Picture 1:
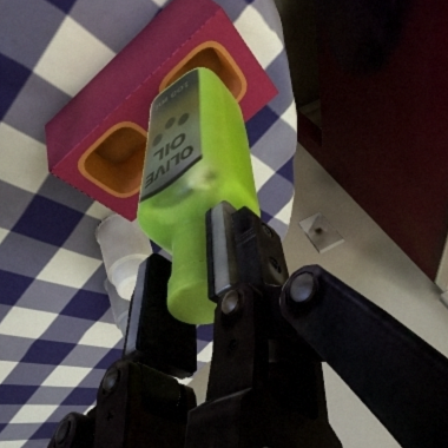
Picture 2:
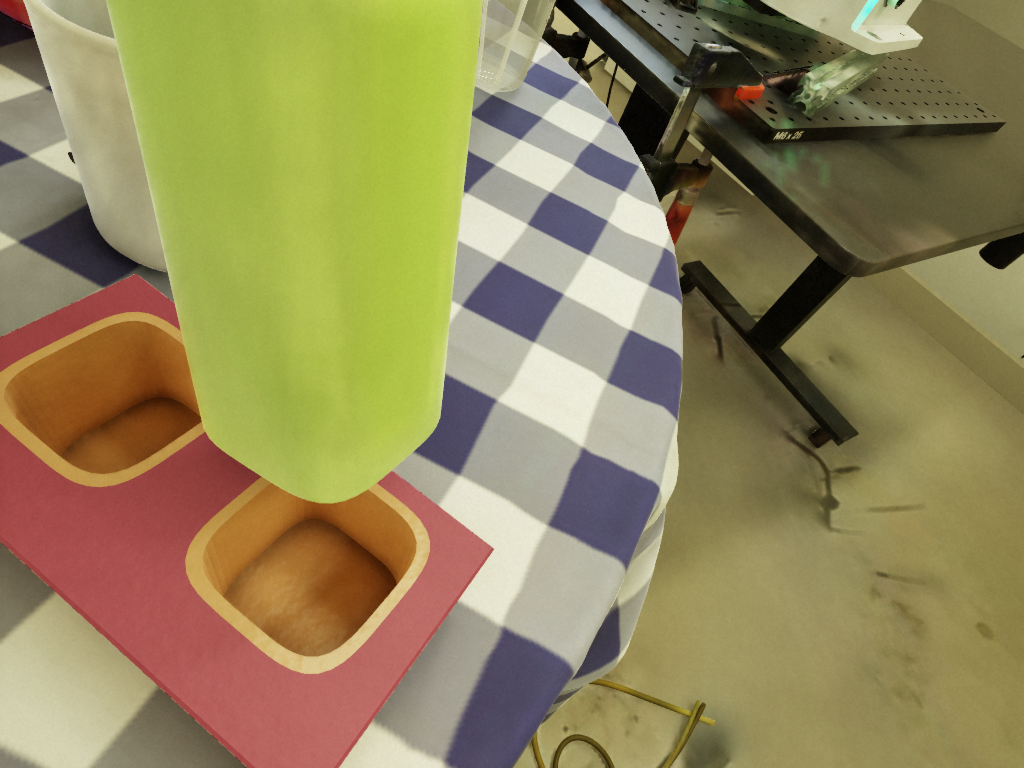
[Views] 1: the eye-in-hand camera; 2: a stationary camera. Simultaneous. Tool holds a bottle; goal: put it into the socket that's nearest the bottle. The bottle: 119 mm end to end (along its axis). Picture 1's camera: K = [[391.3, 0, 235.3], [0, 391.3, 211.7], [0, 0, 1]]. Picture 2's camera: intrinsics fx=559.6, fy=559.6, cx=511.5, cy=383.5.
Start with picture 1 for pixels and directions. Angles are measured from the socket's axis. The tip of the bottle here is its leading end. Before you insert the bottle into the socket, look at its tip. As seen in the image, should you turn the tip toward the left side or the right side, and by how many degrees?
The left side, 15.2 degrees

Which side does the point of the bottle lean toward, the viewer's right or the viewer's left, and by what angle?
The viewer's right, 15.2°

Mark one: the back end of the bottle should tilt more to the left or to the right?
right

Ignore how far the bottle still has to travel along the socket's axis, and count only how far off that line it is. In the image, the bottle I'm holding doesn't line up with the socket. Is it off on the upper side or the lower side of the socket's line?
upper

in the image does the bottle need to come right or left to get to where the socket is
right

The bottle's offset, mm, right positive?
-14.9 mm

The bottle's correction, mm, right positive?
14.9 mm
